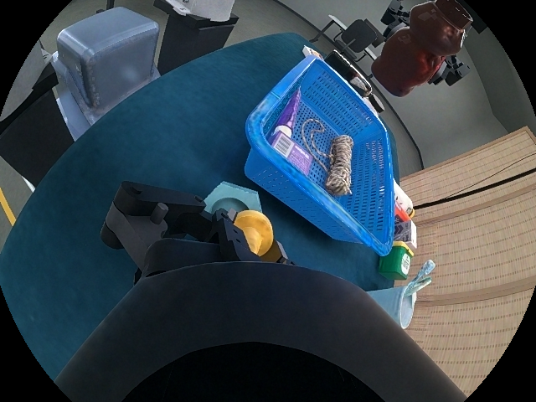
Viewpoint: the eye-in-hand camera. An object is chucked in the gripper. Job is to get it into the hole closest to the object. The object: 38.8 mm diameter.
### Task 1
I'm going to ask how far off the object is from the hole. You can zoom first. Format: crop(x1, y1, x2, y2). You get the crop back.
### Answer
crop(170, 160, 310, 300)
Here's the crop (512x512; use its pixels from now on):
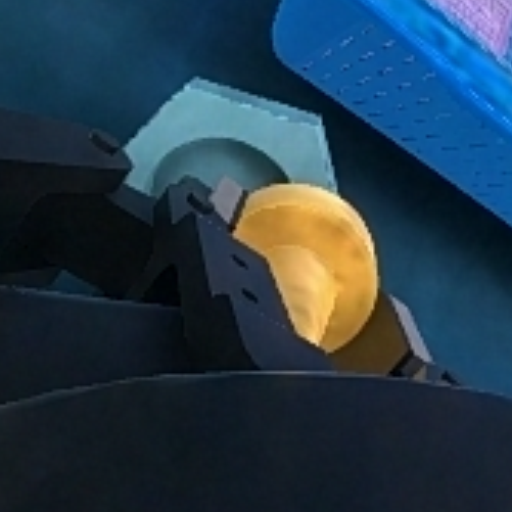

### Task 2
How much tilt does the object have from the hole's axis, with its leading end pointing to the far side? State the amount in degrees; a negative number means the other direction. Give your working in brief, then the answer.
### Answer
If it were straight, the object would be seen about 22° from end-on
It's seen about 21° from end-on
Its back end leans 22 - 21 = 1° to the near side, so its leading end points to the far side
=> +1

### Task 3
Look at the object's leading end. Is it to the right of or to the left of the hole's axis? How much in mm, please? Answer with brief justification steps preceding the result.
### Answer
Leading end at (294, 258), hole at (219, 217)
Gap along the axis ≈ 9.7 mm
Pushed straight in, it lands at (296, 244)
Its miss has a component of 81.9 px right
Scale that way ≈ 3.92 px/mm
Offset = 81.9 / 3.92 = 20.9 mm
=> Right, 20.9 mm

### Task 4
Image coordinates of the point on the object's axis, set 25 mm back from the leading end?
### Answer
(287, 301)

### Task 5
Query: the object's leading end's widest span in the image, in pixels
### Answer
158 px

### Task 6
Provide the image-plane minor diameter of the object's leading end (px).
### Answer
146 px

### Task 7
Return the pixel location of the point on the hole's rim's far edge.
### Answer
(198, 287)

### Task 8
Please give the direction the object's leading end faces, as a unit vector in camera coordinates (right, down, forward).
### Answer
[-0.03, -0.21, 0.98]

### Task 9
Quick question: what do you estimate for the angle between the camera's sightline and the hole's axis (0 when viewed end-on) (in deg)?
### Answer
21°

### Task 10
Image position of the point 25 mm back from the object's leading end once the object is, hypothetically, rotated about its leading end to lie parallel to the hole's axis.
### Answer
(286, 303)
